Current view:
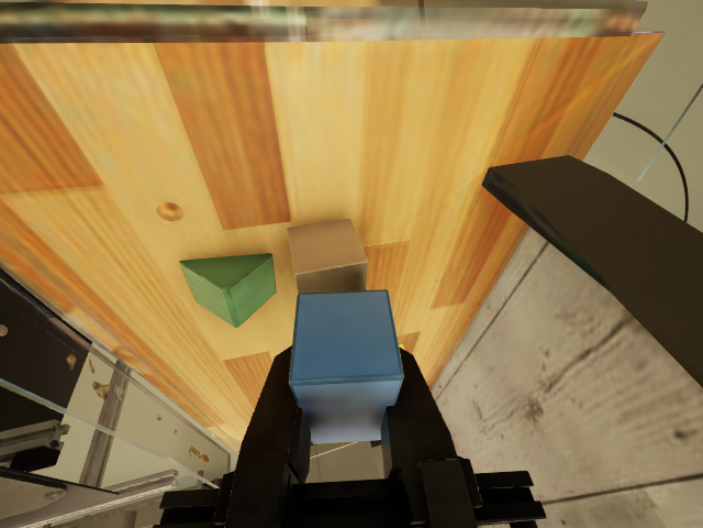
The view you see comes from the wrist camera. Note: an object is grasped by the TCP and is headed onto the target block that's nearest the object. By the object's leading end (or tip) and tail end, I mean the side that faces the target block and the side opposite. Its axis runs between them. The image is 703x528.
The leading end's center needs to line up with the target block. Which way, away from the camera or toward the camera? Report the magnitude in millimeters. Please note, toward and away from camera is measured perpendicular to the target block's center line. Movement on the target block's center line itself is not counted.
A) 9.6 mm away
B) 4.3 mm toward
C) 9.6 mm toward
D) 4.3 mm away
B

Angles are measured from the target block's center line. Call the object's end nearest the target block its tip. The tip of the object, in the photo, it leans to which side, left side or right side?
right

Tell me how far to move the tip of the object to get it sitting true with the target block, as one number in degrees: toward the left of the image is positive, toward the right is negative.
11.1°

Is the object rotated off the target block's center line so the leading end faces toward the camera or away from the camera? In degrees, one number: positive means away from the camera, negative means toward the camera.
2.1

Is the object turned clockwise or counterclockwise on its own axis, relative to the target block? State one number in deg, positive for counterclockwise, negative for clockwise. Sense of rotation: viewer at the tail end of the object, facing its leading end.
0.5
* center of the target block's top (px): (333, 291)
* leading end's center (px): (344, 338)
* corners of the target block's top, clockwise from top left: (293, 274), (369, 261), (365, 305), (302, 318)
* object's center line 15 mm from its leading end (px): (346, 377)
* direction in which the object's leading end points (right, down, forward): [-0.05, -0.72, 0.69]
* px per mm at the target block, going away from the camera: 1.4
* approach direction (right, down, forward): [-0.25, -0.71, 0.66]
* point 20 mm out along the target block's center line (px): (344, 332)
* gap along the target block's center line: 20.1 mm
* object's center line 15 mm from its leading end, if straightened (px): (354, 376)
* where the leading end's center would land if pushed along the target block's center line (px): (333, 298)
